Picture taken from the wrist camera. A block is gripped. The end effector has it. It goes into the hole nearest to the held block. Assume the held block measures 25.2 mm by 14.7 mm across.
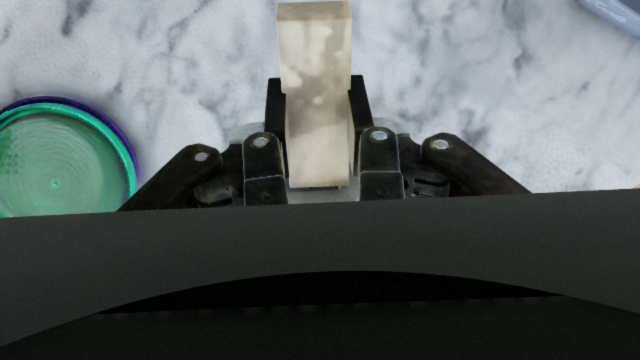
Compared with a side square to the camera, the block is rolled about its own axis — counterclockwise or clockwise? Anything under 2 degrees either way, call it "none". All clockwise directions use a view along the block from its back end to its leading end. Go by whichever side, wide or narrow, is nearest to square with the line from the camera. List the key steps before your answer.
Across its leading end, its midline runs from (289, 177) to (347, 174)
Square to the camera, that would run from (289, 176) to (347, 175)
So it's rolled about 1° counterclockwise
Answer: none
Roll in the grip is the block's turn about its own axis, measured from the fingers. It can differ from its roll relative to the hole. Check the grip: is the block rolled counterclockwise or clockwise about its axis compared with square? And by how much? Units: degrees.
1 degree clockwise
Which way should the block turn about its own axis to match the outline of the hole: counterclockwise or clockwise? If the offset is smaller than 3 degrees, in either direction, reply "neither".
neither
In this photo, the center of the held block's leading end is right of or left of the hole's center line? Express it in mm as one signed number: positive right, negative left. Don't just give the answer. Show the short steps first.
Leading end at (318, 176), hole at (309, 177)
Gap along the axis ≈ 1.2 mm
Pushed straight in, it lands at (318, 177)
Its miss has a component of 9.2 px right
Scale that way ≈ 2.27 px/mm
Offset = 9.2 / 2.27 = 4.1 mm
Answer: 4.1
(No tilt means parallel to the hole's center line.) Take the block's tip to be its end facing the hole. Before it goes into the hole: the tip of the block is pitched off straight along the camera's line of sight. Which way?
Toward the lens
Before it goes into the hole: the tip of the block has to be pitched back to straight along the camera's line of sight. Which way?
Away from the lens
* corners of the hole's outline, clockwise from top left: (278, 166), (338, 162), (341, 189), (279, 193)
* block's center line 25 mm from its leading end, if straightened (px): (317, 132)
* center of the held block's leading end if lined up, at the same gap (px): (309, 175)
